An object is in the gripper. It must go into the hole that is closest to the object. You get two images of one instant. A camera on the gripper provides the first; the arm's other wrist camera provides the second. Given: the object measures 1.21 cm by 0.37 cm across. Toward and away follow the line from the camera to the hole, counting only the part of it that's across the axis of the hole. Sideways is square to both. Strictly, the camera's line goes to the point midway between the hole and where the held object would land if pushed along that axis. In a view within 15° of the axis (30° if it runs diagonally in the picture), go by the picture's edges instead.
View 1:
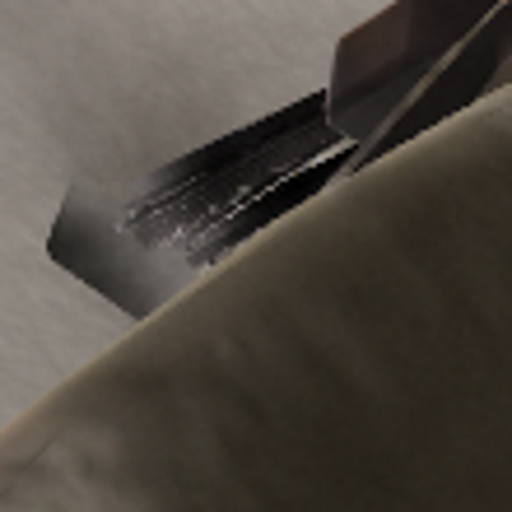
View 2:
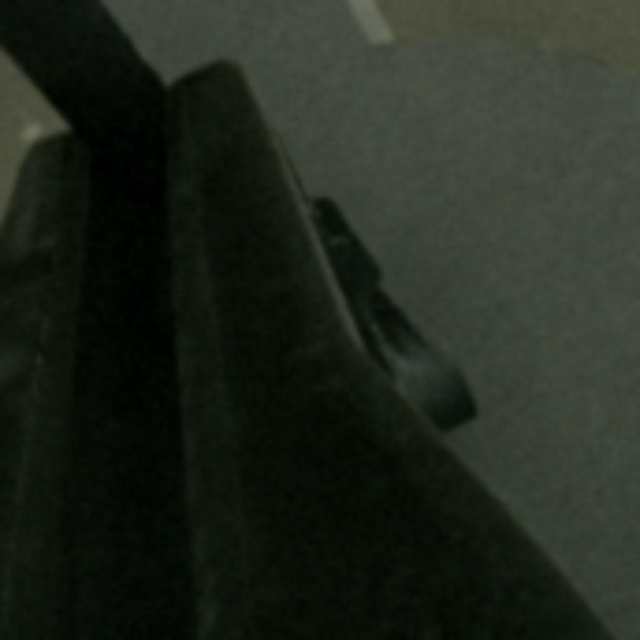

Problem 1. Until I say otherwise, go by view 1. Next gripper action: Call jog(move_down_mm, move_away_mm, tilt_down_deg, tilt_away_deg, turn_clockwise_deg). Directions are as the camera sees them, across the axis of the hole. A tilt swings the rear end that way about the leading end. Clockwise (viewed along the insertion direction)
jog(-0.2, -0.2, 0, 0, 10)

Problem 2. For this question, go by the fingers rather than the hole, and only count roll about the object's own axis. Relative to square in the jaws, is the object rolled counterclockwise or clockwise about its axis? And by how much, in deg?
counterclockwise, 17.0°
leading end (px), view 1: (235, 276)
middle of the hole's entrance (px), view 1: (185, 300)
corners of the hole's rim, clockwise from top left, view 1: (74, 168), (322, 344), (295, 431), (41, 255)
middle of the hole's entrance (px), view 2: (375, 432)
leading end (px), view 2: (363, 410)
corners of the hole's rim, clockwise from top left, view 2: (272, 448), (456, 358), (480, 416), (293, 506)
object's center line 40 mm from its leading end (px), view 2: (110, 93)
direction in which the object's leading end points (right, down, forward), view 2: [0.36, 0.48, 0.80]
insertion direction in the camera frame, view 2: [0.36, 0.48, 0.80]
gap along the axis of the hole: 3 mm
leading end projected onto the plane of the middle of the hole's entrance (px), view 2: (378, 429)
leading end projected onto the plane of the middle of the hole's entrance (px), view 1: (191, 302)
